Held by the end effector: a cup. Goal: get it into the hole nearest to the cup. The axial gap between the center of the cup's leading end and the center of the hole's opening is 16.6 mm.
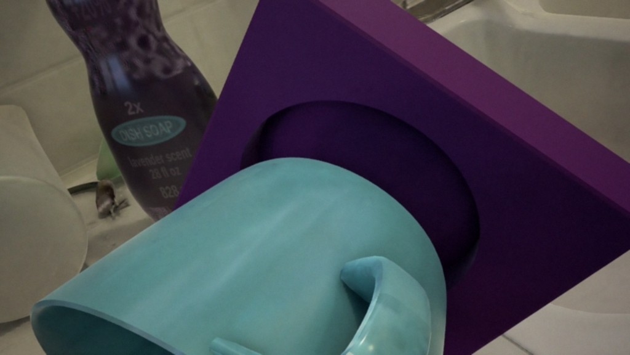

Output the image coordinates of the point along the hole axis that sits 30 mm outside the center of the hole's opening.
(314, 280)

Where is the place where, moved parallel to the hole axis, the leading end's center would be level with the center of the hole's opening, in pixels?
(357, 208)

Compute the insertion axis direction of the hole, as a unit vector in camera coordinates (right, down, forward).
[0.39, -0.56, 0.73]

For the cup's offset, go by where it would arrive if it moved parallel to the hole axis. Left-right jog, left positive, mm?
0.8 mm

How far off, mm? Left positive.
-0.8 mm

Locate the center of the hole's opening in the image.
(351, 214)

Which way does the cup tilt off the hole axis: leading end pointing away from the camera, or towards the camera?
towards

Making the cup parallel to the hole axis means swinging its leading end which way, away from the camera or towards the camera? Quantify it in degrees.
away, 9.0°

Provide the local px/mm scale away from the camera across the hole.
2.3

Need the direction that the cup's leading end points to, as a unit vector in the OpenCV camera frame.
[0.48, -0.63, 0.61]

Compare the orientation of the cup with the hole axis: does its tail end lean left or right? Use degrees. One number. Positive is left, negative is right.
3.2

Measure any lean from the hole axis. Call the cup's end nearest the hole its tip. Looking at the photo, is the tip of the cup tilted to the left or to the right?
To the right.

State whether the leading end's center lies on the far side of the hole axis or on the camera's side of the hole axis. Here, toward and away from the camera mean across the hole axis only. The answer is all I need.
camera's side

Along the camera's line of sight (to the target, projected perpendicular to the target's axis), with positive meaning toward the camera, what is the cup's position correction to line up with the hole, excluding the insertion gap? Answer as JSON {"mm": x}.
{"mm": -3.3}

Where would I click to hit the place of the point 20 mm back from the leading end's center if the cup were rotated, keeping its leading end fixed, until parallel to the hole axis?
(311, 292)

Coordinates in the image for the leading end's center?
(338, 243)
